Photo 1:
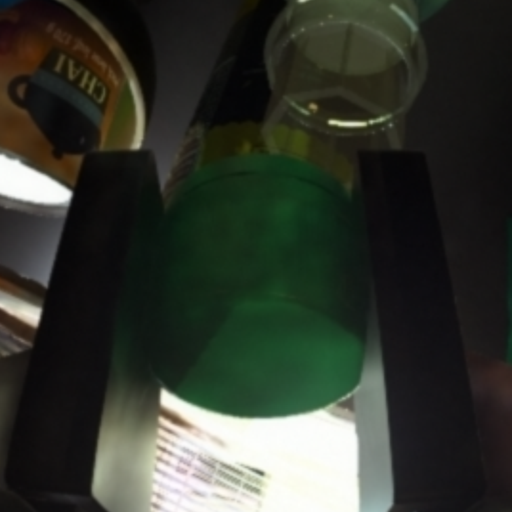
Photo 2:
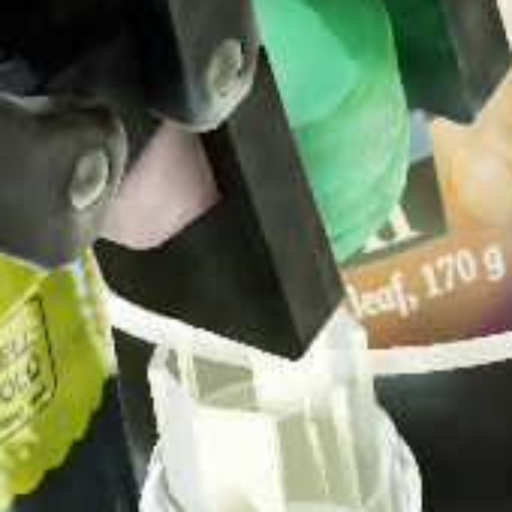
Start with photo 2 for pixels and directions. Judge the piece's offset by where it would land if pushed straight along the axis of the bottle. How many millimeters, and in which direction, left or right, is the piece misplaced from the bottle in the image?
4 mm, right
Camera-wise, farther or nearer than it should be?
Farther
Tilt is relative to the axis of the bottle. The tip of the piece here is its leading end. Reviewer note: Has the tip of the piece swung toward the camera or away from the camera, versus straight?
The tip has swung 12° away from the camera.
